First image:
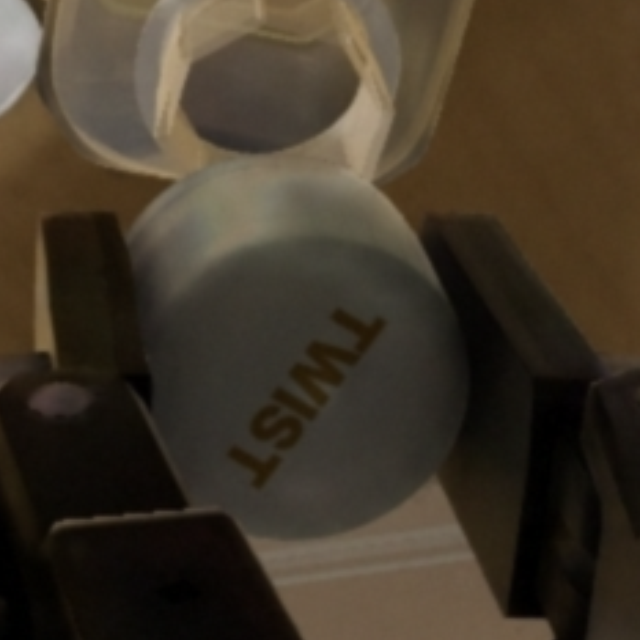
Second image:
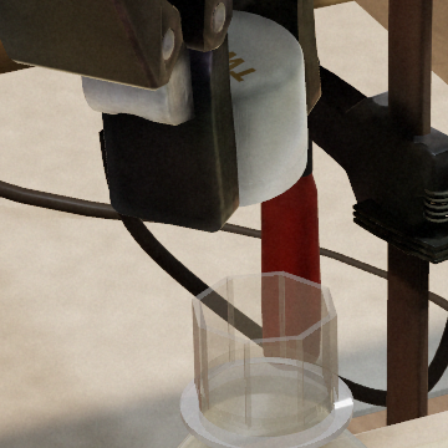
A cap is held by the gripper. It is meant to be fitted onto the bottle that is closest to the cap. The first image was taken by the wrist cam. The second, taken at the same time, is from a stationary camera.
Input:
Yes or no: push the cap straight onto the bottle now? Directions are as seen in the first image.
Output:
No. Swing the cap's rear end 6° left and 3° away from the camera, pivoting on its leading end. Shift the cap 0.0031 m right and 0.0084 m toward the camera. Then slide it straight on.
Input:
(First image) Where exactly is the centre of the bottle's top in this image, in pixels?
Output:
[273, 127]
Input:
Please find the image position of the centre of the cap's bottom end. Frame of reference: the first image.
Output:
[263, 305]
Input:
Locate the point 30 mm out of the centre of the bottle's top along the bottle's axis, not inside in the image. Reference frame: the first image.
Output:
[287, 232]
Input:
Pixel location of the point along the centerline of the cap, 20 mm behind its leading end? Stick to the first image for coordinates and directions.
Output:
[296, 388]
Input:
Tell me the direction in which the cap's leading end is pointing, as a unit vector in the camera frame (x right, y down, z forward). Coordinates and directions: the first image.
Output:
[0.00, -0.27, 0.96]
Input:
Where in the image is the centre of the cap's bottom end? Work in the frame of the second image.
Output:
[218, 155]
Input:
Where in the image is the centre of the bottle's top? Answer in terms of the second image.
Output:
[263, 306]
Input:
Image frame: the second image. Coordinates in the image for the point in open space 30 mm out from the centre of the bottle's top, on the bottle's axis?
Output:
[260, 157]
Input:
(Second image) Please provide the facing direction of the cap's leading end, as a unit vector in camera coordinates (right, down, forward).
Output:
[0.01, 0.79, 0.61]
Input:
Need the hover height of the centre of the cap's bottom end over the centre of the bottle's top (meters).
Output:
0.0278 m
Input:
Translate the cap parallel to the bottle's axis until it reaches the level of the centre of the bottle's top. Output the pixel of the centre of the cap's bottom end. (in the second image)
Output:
[222, 293]
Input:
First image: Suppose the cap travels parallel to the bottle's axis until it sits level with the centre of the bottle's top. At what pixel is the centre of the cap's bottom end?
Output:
[253, 199]
